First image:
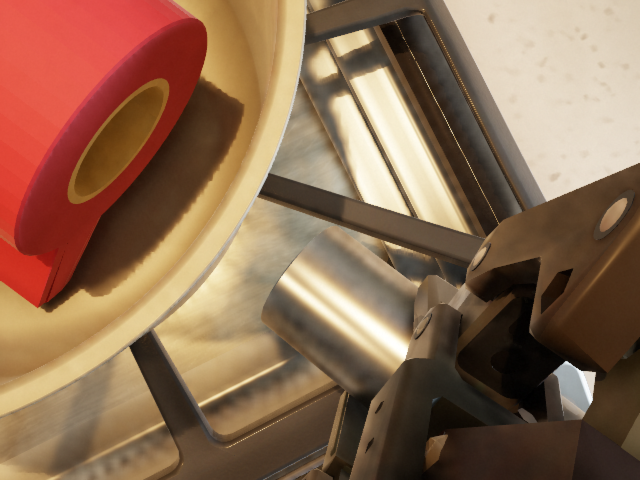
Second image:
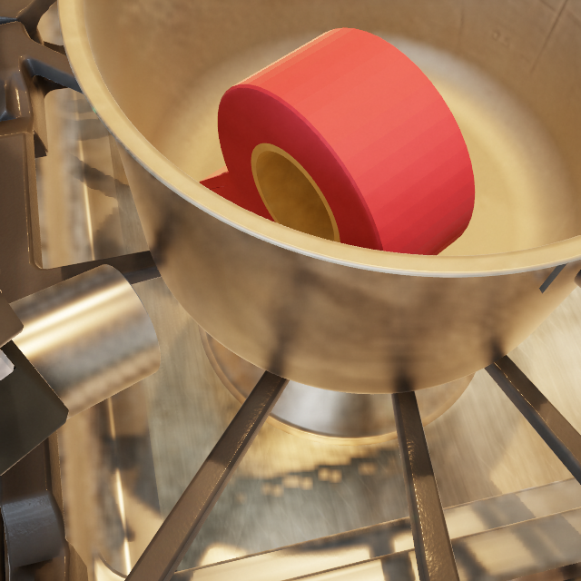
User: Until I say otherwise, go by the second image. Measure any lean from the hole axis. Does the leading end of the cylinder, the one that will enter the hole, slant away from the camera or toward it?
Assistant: away
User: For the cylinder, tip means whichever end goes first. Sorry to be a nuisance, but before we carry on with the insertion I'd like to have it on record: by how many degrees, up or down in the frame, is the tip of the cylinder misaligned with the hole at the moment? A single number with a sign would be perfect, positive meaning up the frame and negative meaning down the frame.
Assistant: -9°
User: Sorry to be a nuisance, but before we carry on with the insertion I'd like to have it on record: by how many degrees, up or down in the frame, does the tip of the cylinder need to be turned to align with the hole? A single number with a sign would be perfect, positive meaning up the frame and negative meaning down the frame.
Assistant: +9°
